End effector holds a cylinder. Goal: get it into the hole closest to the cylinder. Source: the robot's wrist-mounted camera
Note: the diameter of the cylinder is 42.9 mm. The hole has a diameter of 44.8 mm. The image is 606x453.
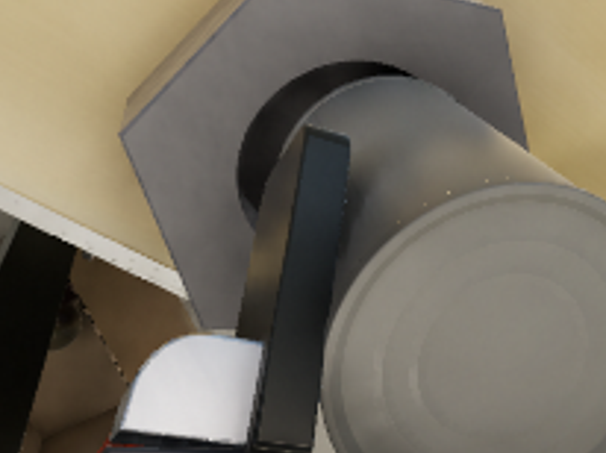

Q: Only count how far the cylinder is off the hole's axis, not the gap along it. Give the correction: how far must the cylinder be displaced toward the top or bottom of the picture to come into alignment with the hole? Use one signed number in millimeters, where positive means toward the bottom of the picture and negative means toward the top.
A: -1.8 mm
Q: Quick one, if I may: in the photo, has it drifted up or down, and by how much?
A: Down, 1.8 mm
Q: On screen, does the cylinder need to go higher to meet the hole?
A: Yes
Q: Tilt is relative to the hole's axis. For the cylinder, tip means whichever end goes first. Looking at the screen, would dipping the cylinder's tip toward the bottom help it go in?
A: No
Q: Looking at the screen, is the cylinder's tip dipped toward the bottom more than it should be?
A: Yes
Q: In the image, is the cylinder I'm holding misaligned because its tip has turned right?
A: Yes
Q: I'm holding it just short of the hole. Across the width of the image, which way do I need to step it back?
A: To the left.
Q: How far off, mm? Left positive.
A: -5.7 mm
